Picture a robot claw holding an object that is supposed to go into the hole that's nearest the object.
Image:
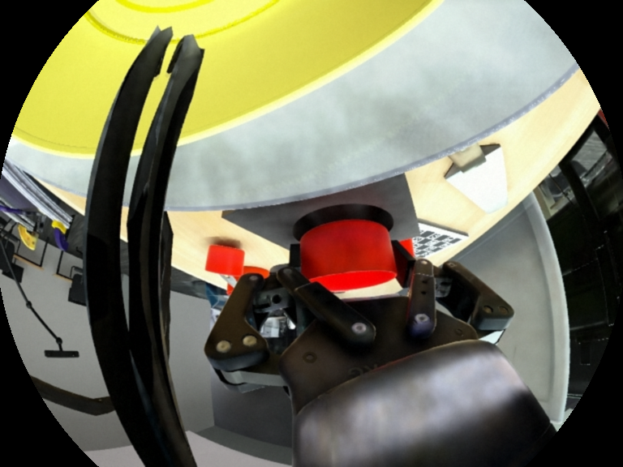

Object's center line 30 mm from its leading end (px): (348, 275)
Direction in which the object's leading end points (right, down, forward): [-0.05, -0.91, 0.41]
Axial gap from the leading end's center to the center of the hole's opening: 0.22 cm
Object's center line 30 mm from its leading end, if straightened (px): (347, 275)
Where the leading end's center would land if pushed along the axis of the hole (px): (343, 236)
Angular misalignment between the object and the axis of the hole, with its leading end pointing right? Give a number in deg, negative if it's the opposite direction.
-1
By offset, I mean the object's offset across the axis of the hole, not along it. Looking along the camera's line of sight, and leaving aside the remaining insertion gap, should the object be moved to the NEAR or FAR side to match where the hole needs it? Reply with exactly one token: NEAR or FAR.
NEAR
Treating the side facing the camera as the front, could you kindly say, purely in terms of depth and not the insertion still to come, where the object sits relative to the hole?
Behind it
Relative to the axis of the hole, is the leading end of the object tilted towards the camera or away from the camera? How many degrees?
Towards, 1°
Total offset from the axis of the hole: 0.97 cm
